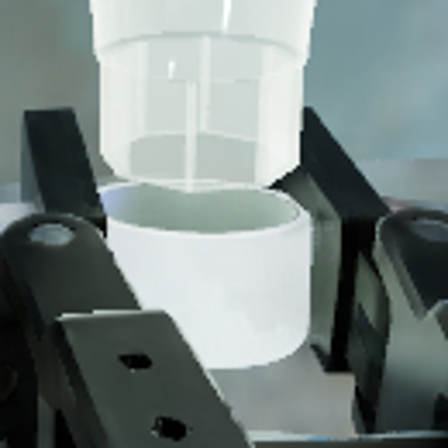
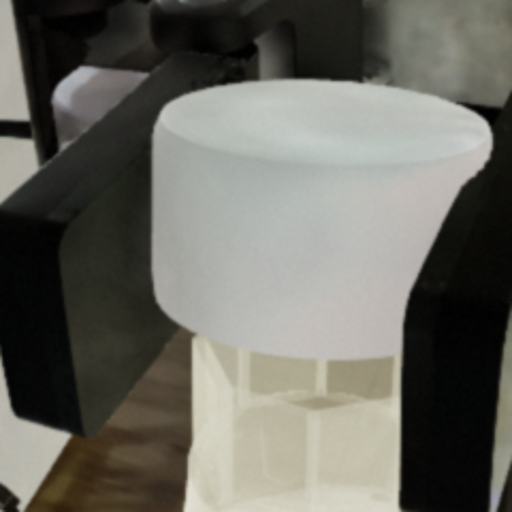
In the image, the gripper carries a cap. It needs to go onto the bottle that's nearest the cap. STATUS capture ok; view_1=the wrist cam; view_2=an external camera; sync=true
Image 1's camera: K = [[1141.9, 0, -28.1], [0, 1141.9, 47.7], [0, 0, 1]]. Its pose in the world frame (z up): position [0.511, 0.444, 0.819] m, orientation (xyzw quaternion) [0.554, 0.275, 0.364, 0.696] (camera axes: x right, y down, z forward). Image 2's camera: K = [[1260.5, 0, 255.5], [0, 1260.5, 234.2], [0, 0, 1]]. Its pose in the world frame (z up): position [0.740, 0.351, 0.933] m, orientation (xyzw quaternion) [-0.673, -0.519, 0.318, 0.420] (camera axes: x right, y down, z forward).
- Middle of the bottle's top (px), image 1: (197, 158)
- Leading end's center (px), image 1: (193, 205)
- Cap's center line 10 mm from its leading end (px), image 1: (191, 278)
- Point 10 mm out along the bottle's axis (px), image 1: (195, 230)
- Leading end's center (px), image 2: (315, 290)
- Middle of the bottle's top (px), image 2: (320, 346)
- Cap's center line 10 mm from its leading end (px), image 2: (321, 188)
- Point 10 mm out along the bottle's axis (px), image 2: (323, 254)
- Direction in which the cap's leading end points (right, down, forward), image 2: [-0.03, 0.94, 0.34]
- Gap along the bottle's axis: 7.4 mm
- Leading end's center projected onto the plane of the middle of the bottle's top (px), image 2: (313, 357)
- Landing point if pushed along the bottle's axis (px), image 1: (194, 152)
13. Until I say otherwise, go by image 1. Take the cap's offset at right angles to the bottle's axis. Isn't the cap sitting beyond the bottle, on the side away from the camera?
Yes
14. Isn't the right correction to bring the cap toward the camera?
Yes
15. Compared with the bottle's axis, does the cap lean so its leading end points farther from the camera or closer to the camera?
Farther
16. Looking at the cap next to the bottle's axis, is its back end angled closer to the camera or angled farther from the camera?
Closer
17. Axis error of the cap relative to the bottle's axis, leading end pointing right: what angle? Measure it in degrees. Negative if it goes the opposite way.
0
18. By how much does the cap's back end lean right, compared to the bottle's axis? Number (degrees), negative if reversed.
0
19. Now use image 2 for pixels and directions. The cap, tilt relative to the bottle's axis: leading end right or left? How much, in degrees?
1 degree left
